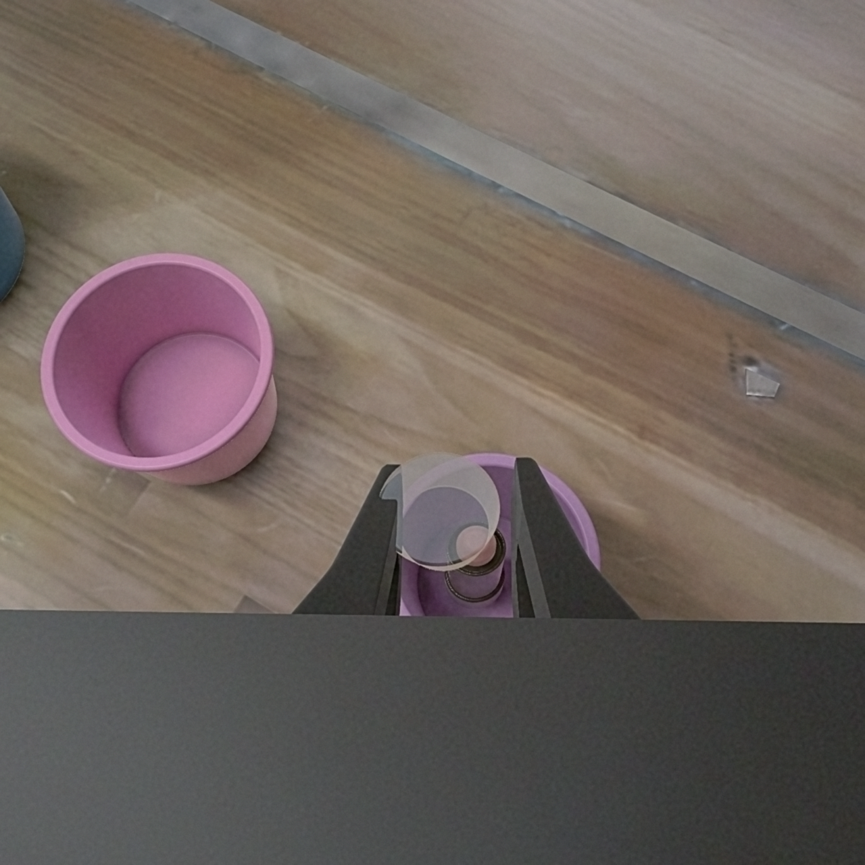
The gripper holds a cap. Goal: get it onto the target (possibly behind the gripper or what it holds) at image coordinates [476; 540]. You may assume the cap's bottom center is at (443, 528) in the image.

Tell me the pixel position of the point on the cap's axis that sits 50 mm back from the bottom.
(443, 511)
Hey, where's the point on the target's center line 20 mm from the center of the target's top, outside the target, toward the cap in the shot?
(478, 524)
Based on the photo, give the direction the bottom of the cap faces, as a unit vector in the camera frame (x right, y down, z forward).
[0.01, 0.16, 0.99]
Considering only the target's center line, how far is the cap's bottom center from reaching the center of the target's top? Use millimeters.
Hard to tell from nearly end-on: about 25 to 50 mm. A look from the side would help.
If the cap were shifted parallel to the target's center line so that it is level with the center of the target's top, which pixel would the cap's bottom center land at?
(444, 554)
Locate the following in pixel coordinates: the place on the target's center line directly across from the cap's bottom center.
(480, 513)
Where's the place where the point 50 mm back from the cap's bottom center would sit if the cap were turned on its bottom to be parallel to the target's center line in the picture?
(441, 468)
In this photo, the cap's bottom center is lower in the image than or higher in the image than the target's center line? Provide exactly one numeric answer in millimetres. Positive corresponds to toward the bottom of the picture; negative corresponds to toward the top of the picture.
3.5
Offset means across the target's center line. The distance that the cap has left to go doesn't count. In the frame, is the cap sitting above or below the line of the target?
Below
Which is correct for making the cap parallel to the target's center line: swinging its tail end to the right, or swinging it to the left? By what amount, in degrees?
0°
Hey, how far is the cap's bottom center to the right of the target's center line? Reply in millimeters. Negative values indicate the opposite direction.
-8.2
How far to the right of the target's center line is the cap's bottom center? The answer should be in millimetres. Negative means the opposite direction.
-8.2
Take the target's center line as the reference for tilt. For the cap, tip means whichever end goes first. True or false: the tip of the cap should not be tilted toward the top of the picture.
True
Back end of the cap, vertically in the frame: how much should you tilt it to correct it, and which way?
9°, up
